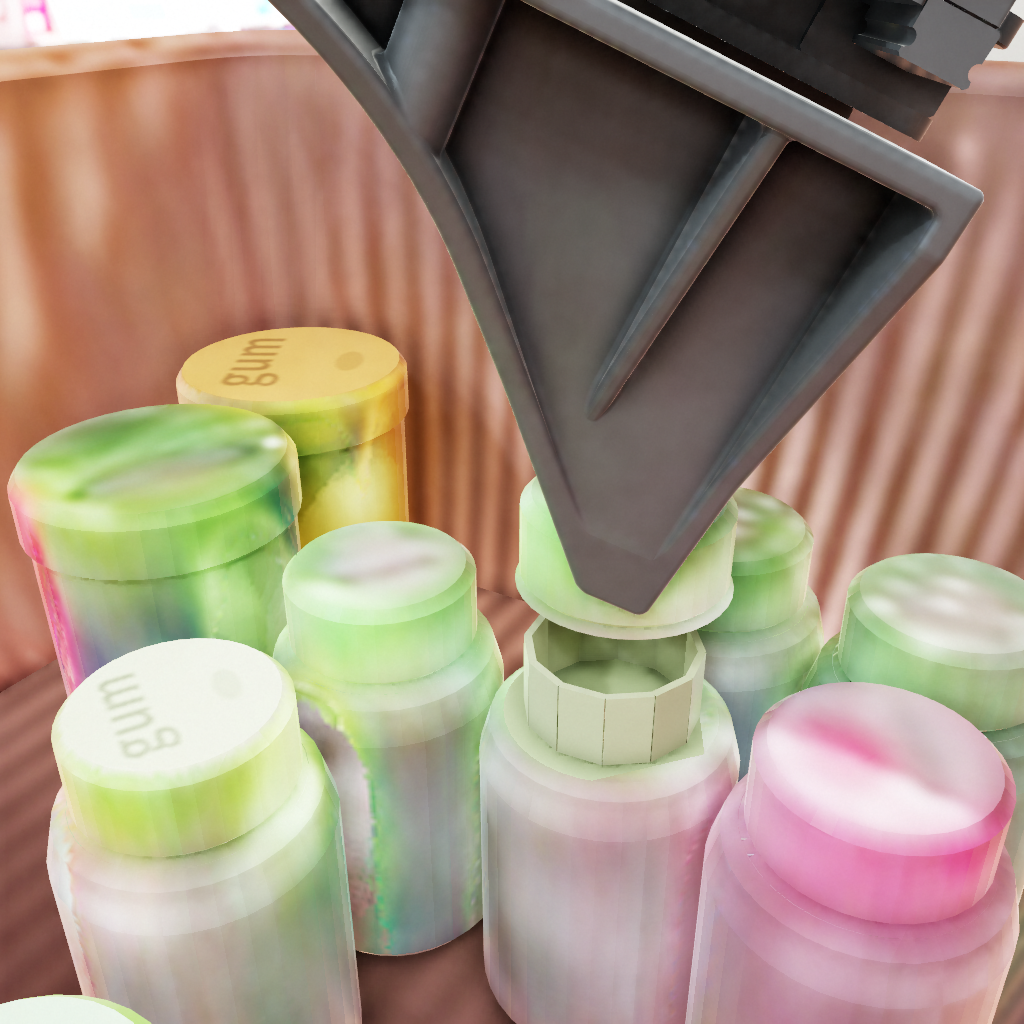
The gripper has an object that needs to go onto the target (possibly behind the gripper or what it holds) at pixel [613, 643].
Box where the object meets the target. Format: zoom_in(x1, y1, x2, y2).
zoom_in(490, 490, 820, 820)
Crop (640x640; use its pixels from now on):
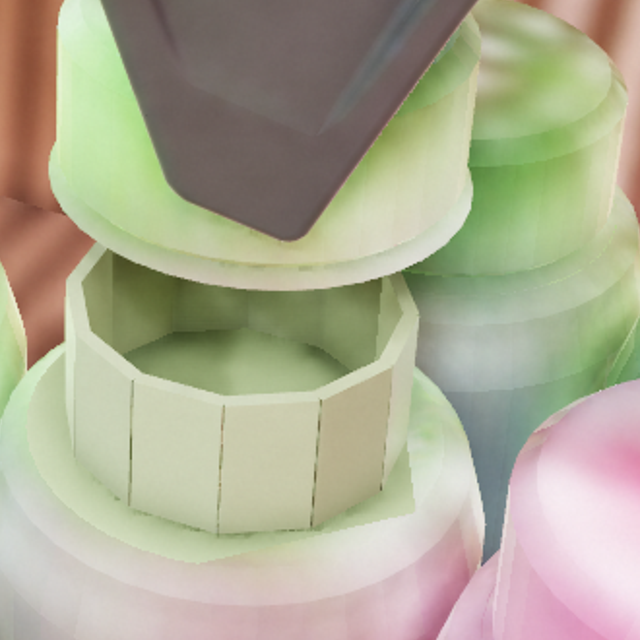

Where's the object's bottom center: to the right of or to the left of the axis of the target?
right

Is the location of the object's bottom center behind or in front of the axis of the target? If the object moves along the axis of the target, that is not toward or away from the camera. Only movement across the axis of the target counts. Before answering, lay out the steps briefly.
Bottom at (259, 170), target at (240, 297)
Gap along the axis ≈ 8.0 mm
Pushed straight on, it lands at (255, 242)
Its miss has a component of 55.9 px away from the viewer
Scale that way ≈ 6.08 px/mm
Offset = 55.9 / 6.08 = 9.2 mm
Answer: behind

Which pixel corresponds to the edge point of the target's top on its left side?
(65, 286)

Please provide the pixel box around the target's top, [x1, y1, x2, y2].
[66, 203, 416, 406]

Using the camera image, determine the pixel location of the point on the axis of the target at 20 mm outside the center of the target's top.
(250, 106)

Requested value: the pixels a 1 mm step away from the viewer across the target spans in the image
6.3

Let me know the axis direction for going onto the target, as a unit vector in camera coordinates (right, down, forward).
[0.00, 0.88, 0.47]

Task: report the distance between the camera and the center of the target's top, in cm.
19.0 cm
